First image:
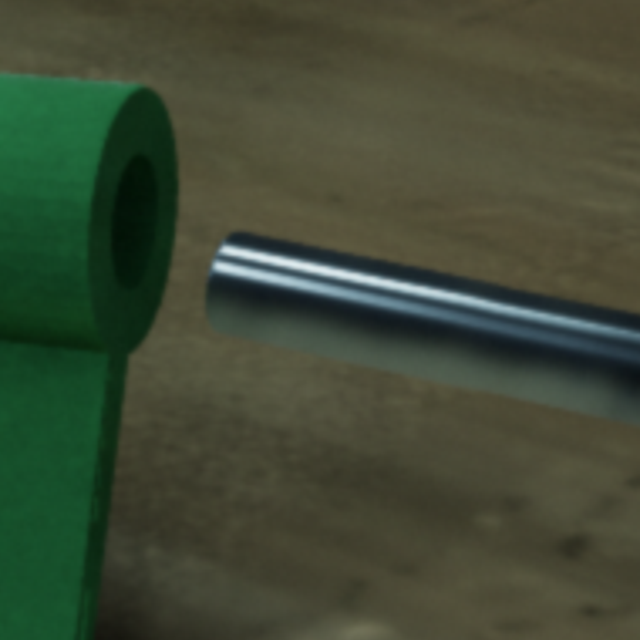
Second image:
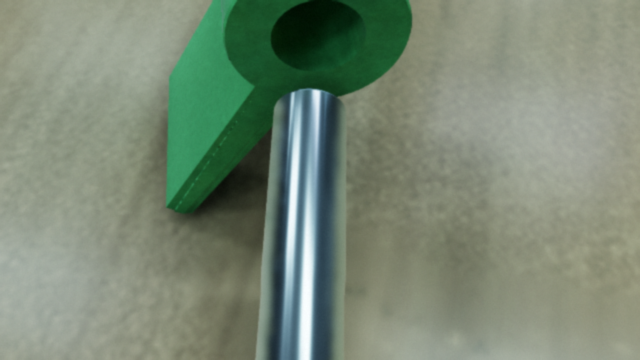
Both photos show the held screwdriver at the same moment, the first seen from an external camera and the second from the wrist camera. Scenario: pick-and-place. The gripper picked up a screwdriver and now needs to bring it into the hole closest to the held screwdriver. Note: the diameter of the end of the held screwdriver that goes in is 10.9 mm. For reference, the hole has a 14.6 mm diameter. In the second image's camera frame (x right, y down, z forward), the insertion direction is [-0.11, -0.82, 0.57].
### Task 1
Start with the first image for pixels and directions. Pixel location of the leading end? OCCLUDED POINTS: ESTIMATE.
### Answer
(225, 281)
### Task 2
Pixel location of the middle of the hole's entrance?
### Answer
(135, 222)
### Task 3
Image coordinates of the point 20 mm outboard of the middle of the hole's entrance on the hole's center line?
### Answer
(320, 240)
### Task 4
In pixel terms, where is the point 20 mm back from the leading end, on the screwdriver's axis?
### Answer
(408, 320)
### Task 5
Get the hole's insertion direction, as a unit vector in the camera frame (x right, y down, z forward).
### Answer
[-0.93, -0.08, 0.37]
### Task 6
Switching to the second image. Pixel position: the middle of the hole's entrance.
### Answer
(318, 37)
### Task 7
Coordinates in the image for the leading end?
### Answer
(310, 110)
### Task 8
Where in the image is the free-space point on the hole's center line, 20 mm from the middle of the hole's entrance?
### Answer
(334, 140)
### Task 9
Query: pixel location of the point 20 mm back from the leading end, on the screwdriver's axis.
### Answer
(306, 229)
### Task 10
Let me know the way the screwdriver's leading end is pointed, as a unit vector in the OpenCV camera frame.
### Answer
[0.02, -0.84, 0.54]
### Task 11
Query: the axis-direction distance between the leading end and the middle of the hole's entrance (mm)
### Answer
10.4 mm
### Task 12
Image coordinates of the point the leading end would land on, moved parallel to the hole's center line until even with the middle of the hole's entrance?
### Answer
(303, 60)
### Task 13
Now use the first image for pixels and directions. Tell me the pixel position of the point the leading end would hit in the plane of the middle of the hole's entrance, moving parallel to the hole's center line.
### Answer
(131, 271)
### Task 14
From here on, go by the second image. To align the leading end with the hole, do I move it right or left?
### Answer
Right
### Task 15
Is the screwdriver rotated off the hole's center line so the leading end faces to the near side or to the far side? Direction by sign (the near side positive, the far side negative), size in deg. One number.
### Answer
1
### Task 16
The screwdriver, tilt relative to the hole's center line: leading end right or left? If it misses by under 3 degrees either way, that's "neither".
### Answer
Right
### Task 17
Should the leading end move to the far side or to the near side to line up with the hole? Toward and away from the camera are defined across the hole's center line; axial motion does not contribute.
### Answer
Near side
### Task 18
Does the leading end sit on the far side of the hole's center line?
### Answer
Yes
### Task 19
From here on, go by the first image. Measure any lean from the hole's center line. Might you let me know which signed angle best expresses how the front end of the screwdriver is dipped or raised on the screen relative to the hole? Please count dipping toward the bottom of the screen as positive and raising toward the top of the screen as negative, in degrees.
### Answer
-6°
